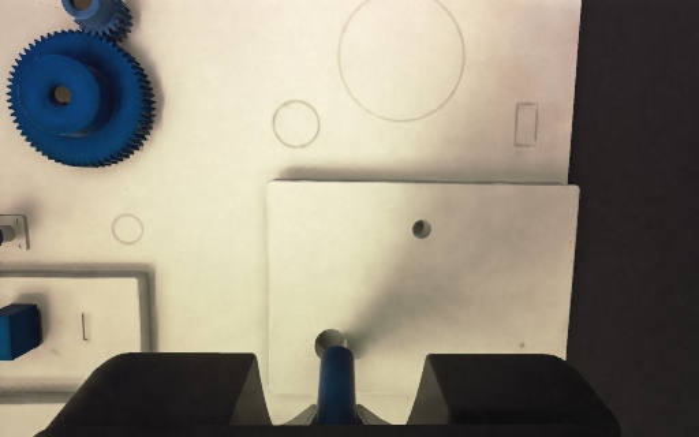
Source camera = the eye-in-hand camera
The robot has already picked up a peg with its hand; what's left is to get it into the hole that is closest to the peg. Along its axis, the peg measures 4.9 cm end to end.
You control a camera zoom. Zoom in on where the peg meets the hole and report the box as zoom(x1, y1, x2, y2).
zoom(280, 297, 420, 437)
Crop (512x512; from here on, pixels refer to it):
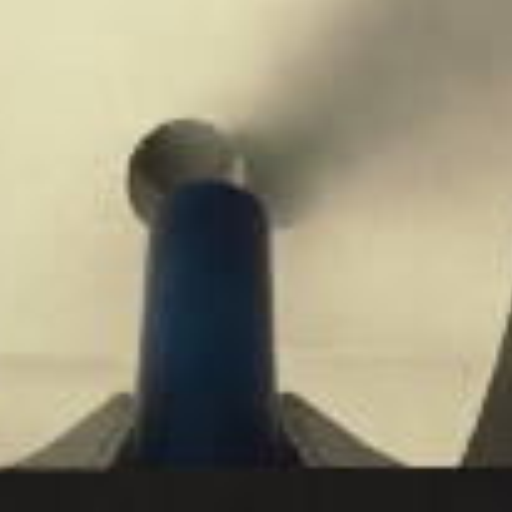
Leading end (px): (209, 226)
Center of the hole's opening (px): (183, 180)
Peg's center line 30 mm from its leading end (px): (206, 416)
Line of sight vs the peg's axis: 41°
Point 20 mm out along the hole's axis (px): (180, 255)
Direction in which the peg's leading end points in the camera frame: [-0.02, -0.33, 0.94]
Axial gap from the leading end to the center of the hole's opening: 5.3 mm
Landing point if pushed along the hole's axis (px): (209, 207)
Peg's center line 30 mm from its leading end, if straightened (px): (210, 361)

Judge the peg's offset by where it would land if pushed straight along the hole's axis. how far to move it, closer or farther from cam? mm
closer, 3.8 mm

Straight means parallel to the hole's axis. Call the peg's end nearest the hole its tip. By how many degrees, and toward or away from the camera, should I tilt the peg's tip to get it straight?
14 degrees, away from the camera.

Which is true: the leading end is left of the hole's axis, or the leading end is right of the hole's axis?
Right
